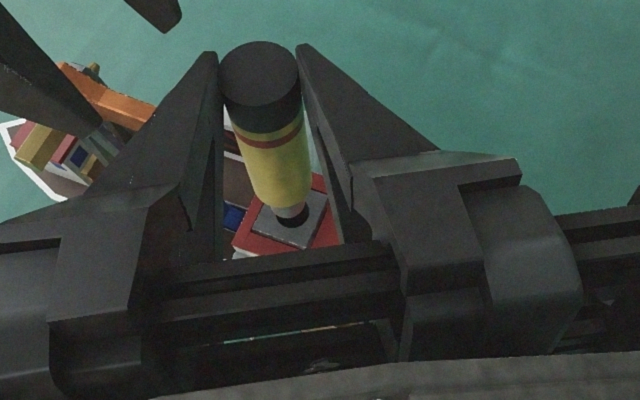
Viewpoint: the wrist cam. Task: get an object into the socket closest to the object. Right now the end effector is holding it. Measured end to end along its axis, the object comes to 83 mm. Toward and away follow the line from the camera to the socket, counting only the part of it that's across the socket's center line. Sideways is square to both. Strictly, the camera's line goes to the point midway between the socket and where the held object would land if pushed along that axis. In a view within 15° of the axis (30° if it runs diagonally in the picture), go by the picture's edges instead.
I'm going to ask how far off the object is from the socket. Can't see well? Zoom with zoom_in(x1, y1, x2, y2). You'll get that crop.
zoom_in(230, 120, 370, 260)
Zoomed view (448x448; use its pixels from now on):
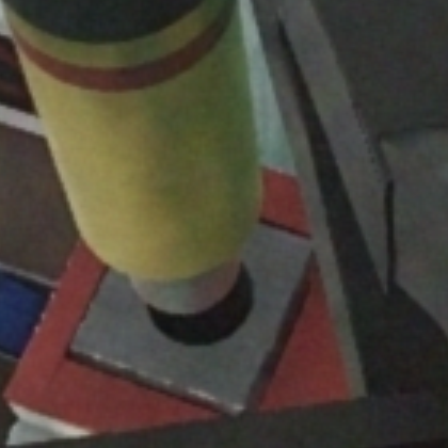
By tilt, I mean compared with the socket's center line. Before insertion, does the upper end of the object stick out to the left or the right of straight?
right
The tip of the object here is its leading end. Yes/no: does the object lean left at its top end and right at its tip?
no
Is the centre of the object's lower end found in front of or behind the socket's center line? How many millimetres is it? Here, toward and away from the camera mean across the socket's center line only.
in front, 2.7 mm
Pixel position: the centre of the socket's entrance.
(200, 295)
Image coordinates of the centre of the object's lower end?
(186, 272)
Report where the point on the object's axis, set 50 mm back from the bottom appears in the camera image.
(137, 60)
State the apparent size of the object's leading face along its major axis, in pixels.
100 px
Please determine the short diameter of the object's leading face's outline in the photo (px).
90 px
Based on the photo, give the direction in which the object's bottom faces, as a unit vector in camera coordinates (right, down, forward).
[0.05, 0.44, 0.90]
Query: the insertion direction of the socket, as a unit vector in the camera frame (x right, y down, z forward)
[0.12, 0.42, 0.90]
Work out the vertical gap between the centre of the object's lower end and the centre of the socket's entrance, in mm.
13.6 mm
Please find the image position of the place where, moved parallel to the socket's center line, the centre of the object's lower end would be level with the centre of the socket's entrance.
(204, 314)
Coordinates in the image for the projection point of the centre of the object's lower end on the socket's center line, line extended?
(182, 253)
